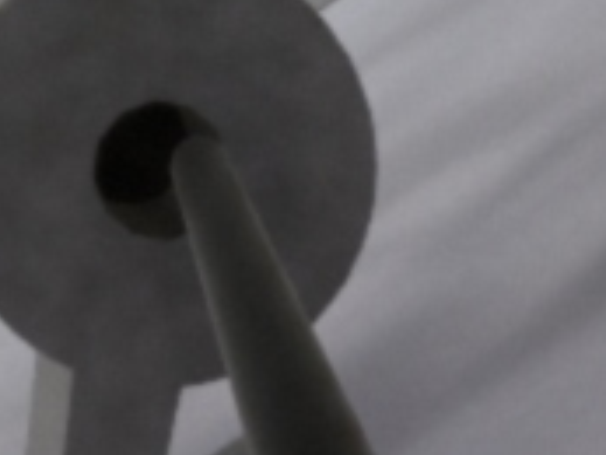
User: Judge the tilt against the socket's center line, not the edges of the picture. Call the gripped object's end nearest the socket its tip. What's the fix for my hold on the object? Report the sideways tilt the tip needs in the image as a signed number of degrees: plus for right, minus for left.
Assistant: -3°

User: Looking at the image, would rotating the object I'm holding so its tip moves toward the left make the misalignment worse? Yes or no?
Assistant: No

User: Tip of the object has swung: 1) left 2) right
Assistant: 2

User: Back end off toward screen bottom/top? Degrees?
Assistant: Toward screen bottom, 7°

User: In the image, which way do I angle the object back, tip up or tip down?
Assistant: Tip down

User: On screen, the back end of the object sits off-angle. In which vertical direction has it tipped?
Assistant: Down

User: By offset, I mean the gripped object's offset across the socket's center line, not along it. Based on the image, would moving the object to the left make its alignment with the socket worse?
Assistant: No

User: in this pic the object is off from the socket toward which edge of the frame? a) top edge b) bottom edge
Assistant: a

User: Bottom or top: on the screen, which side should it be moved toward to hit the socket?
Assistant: bottom

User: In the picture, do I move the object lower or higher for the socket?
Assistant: Move it lower in the picture.
